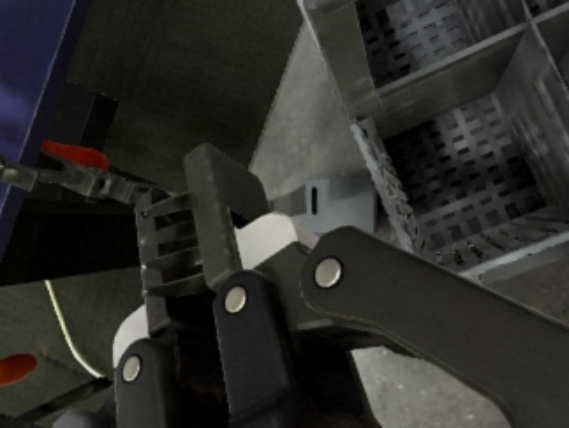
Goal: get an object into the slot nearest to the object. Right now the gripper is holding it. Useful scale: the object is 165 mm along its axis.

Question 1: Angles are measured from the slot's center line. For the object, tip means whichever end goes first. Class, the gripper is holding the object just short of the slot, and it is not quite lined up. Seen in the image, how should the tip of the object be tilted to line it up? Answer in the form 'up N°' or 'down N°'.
down 6°
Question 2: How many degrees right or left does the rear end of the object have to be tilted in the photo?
2° left.
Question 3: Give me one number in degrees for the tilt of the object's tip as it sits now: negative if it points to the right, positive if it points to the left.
+2°
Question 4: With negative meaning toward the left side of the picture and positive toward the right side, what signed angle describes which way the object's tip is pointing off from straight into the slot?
-2°
